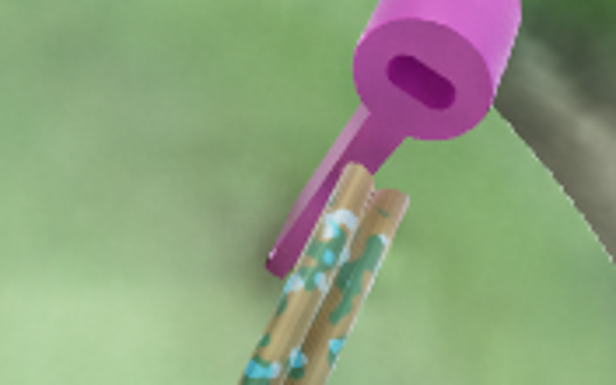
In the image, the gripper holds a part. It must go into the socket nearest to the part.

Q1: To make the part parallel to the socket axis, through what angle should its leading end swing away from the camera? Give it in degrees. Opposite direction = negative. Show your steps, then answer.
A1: If it were straight, the part would be seen about 45° from end-on
It's seen about 54° from end-on
Its rear end leans 54 - 45 = 9° further from the camera, so its leading end points nearer to the camera
Answer: 9

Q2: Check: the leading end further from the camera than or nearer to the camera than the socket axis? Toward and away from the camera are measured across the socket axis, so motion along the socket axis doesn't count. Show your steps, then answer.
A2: Leading end at (378, 182), socket at (421, 82)
Gap along the axis ≈ 22.3 mm
Pushed straight in, it lands at (409, 107)
Its miss has a component of 27.0 px further from the camera
Scale that way ≈ 4.13 px/mm
Offset = 27.0 / 4.13 = 6.5 mm
Answer: Further

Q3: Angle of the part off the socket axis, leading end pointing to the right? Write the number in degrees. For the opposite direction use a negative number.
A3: 2

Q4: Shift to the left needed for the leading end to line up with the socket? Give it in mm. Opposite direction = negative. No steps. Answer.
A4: -0.2
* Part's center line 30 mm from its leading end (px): (317, 310)
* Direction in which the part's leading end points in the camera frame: [0.38, -0.84, 0.38]
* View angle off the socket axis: 39°
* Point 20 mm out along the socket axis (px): (393, 150)
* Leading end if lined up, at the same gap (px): (389, 158)
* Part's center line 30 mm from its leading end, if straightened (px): (329, 298)
